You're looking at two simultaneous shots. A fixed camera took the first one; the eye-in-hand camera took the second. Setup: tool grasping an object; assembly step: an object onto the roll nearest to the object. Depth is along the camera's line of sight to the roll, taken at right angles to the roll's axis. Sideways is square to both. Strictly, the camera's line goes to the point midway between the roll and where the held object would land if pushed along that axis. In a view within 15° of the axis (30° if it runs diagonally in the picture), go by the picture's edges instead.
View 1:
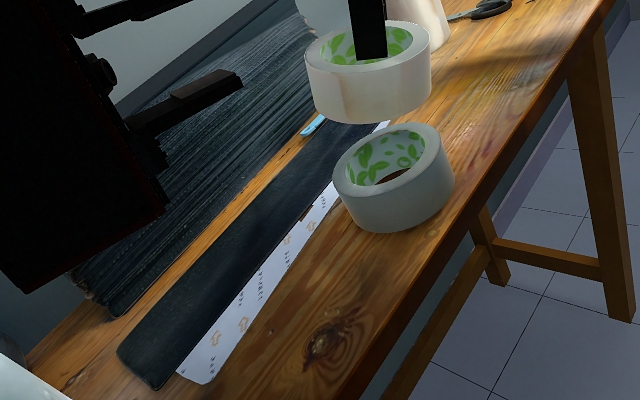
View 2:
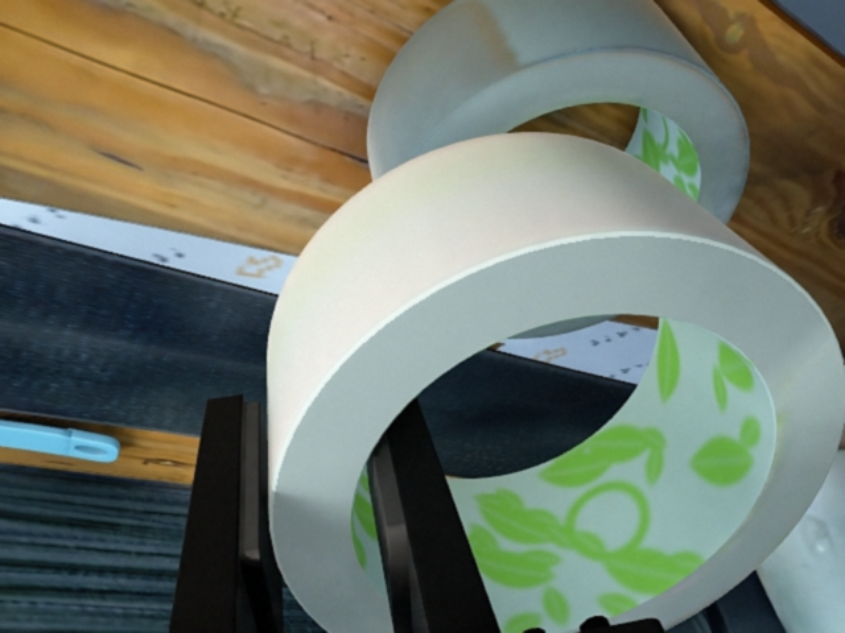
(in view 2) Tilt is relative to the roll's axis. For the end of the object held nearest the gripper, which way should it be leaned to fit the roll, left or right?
left
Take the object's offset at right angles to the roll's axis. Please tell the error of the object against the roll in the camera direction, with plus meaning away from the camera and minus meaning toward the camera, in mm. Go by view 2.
-17.5 mm
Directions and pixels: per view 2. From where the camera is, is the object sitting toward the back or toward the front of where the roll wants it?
front
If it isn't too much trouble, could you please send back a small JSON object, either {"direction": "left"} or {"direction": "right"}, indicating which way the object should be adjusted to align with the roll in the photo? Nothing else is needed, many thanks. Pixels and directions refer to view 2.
{"direction": "right"}
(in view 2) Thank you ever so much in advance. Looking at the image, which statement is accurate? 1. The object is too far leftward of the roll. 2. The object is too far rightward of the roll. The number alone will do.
1
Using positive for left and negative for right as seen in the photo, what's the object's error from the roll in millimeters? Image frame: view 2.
+28.0 mm
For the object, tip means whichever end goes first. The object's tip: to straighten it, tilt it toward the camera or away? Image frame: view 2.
Toward, by 15°.
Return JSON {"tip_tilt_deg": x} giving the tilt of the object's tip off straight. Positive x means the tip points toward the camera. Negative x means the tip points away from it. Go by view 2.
{"tip_tilt_deg": -15}
